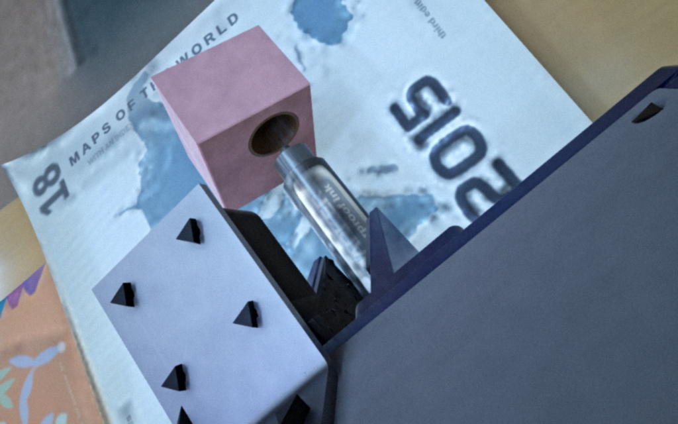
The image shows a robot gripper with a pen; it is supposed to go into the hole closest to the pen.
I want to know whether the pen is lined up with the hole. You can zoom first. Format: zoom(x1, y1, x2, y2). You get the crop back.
zoom(180, 80, 400, 300)
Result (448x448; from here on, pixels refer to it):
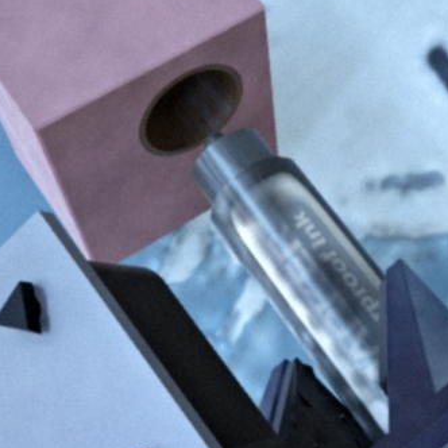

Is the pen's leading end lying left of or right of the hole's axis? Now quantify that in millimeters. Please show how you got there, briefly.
Leading end at [209, 135], hole at [192, 111]
Gap along the axis ≈ 7.0 mm
Pushed straight in, it lands at [191, 112]
Its miss has a component of 0.8 px left
Scale that way ≈ 4.9 px/mm
Offset = 0.8 / 4.9 = 0.2 mm
Answer: Left, 0.2 mm

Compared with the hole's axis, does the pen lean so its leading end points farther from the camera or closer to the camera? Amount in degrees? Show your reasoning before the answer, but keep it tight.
If it were straight, the pen would be seen about 57° from end-on
It's seen about 62° from end-on
Its tail end leans 62 - 57 = 5° farther from the camera, so its leading end points closer to the camera
Answer: Closer, 5 degrees

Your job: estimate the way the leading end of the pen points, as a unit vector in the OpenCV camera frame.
[-0.58, -0.75, 0.31]

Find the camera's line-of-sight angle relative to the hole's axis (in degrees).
56 degrees

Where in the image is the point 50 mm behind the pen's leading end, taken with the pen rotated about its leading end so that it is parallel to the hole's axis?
[354, 318]
